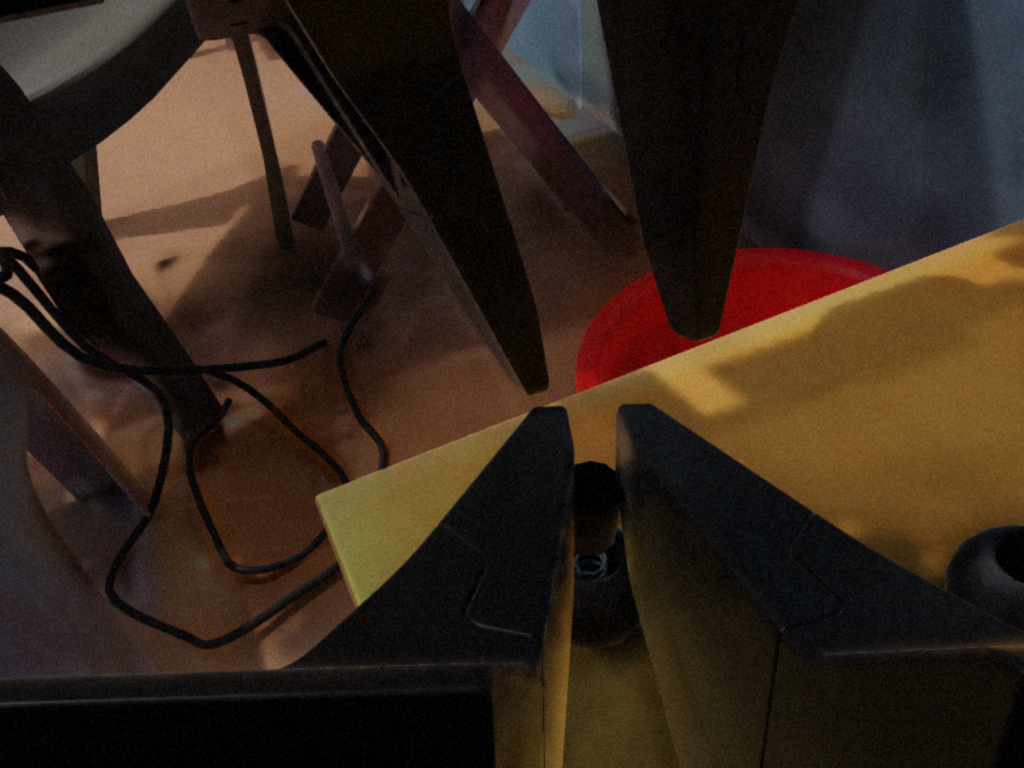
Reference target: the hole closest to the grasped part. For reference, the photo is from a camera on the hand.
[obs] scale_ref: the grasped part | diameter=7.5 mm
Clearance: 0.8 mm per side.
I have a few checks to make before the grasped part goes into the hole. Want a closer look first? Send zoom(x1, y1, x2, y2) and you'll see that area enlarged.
zoom(510, 470, 700, 660)
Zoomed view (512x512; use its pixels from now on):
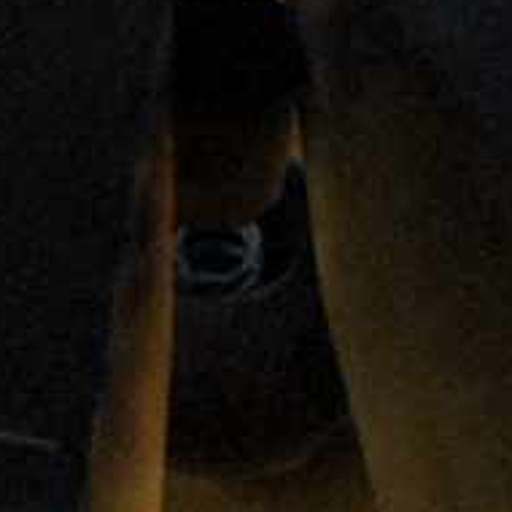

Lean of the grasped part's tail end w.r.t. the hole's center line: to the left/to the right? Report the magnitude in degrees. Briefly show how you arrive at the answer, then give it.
Lower end at (209, 167)
10 mm back along its center line: (218, 69)
If it were straight, that would be at (200, 36)
The difference has a component of 15.8 px to the right
At about 21.14 px/mm, that's 15.8 / 21.14 = 0.7 mm
Its tail end leans asin(0.7 / 10) = 4° that way, so its lower end points to the left
So: Right, 4 degrees

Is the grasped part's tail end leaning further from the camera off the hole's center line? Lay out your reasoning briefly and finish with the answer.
Lower end at (209, 167)
10 mm back along its center line: (218, 69)
If it were straight, that would be at (200, 36)
The difference has a component of 30.9 px nearer to the camera
At about 16.01 px/mm, that's 30.9 / 16.01 = 1.9 mm
Its tail end leans asin(1.9 / 10) = 11° that way, so its lower end points further from the camera
So: No

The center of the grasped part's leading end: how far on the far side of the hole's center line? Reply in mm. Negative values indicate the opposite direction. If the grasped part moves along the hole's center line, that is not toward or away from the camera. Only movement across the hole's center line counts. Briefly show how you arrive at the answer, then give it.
Lower end at (209, 167), hole at (216, 224)
Gap along the axis ≈ 5.2 mm
Pushed straight in, it lands at (213, 231)
Its miss has a component of 6.3 px nearer to the camera
Scale that way ≈ 15.65 px/mm
Offset = 6.3 / 15.65 = 0.4 mm
So: -0.4
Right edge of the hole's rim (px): (305, 220)
